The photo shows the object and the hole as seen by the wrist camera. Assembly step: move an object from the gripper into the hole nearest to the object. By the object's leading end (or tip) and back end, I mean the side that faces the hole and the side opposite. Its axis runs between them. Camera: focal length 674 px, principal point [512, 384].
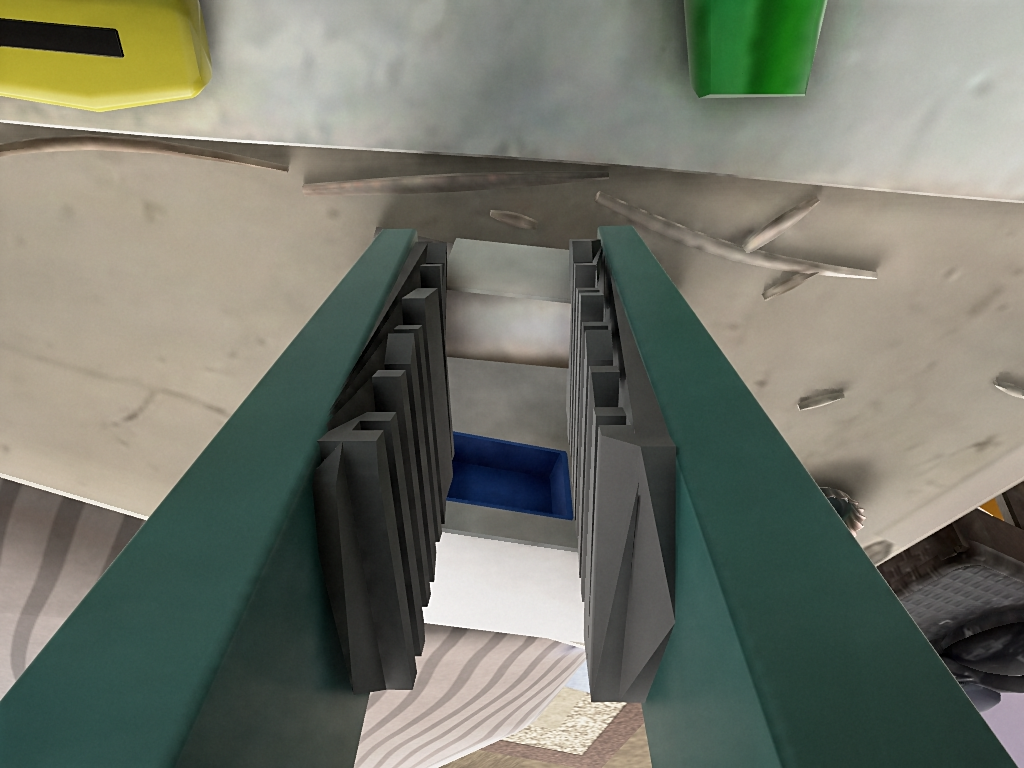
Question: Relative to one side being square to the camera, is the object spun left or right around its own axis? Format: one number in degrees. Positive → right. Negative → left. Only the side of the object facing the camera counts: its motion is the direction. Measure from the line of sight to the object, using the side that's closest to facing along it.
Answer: -7

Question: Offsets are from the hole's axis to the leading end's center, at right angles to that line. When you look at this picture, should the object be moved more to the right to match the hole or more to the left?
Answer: right

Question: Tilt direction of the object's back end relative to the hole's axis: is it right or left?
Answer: Left

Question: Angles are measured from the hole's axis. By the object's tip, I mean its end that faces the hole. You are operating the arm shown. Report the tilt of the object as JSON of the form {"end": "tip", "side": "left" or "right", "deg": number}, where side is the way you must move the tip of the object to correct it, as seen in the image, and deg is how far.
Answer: {"end": "tip", "side": "left", "deg": 14}

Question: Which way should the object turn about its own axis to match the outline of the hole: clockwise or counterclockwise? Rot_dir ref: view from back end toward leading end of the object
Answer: Counterclockwise

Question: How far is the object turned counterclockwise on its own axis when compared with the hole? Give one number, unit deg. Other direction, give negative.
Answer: -8

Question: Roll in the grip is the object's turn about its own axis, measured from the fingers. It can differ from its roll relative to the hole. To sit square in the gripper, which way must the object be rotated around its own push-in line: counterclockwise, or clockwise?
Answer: It must be rotated counterclockwise, by 8 degrees.

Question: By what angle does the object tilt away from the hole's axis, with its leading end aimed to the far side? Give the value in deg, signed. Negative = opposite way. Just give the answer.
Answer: 5

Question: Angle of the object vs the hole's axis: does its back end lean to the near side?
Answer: Yes
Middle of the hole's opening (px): [501, 472]
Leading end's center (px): [513, 335]
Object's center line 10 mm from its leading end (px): [514, 268]
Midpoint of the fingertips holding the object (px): [508, 326]
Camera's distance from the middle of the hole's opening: 10.3 cm
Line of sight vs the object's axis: 51°
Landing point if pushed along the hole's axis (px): [469, 466]
